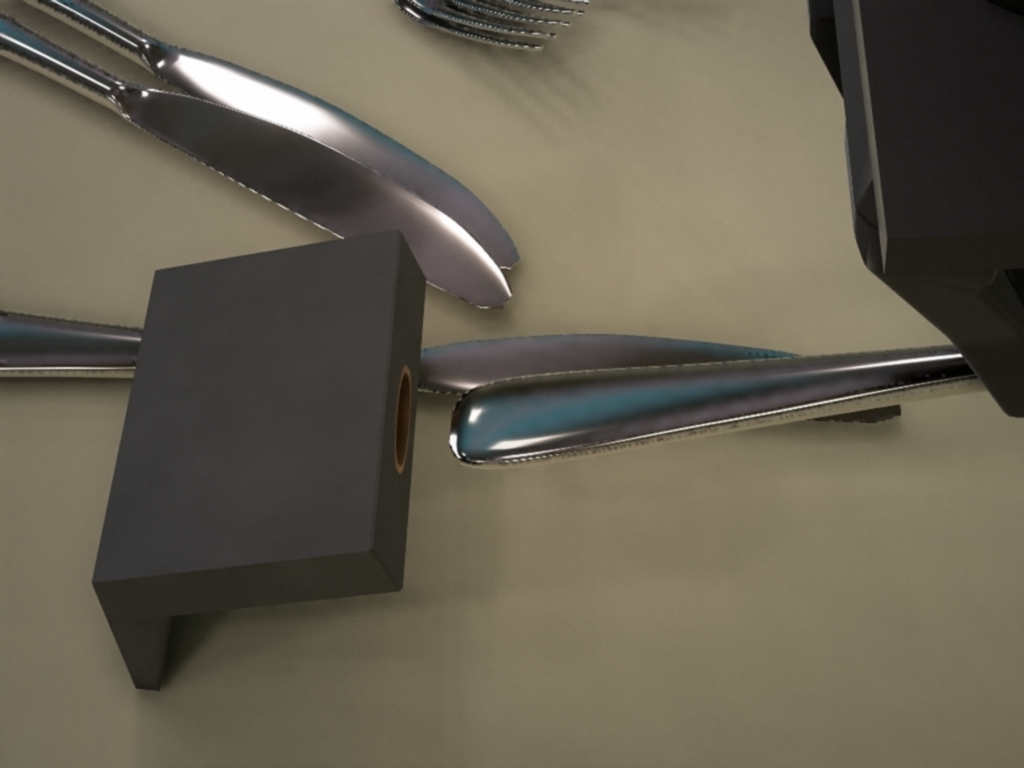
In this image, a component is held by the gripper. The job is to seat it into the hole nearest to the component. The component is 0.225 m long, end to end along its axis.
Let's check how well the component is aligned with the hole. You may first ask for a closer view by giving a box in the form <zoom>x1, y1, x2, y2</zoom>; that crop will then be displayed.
<zoom>340, 240, 810, 710</zoom>
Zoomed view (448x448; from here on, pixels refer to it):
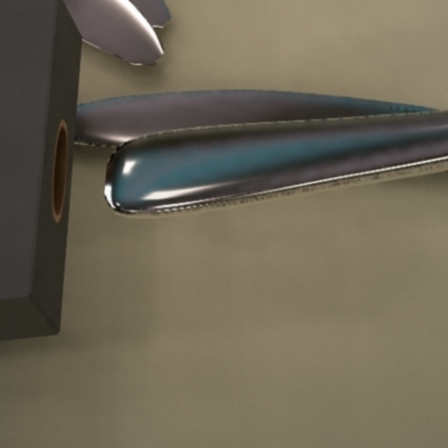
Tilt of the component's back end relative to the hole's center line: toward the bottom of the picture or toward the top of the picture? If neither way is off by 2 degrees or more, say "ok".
ok
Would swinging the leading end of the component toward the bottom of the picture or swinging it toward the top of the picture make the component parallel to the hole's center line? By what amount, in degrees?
1 degree down
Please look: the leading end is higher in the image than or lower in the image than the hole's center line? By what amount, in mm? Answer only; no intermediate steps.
3.0 mm lower
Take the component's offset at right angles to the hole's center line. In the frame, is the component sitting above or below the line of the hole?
Below
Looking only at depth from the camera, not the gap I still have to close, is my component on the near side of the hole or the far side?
It's on the far side.
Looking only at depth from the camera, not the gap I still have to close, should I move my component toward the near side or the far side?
Toward the near side.
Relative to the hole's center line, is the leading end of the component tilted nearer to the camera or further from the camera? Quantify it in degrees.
0 degrees
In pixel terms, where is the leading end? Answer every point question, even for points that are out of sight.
(106, 180)
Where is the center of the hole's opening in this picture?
(60, 170)
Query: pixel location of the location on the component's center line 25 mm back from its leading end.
(237, 164)
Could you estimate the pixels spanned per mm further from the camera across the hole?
1.7
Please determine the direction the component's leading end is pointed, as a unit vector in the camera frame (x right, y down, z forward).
[-0.96, 0.12, 0.25]
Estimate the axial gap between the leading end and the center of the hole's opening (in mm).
7.6
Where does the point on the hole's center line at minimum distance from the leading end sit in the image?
(99, 164)
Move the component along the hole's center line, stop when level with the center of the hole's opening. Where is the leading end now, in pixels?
(67, 185)
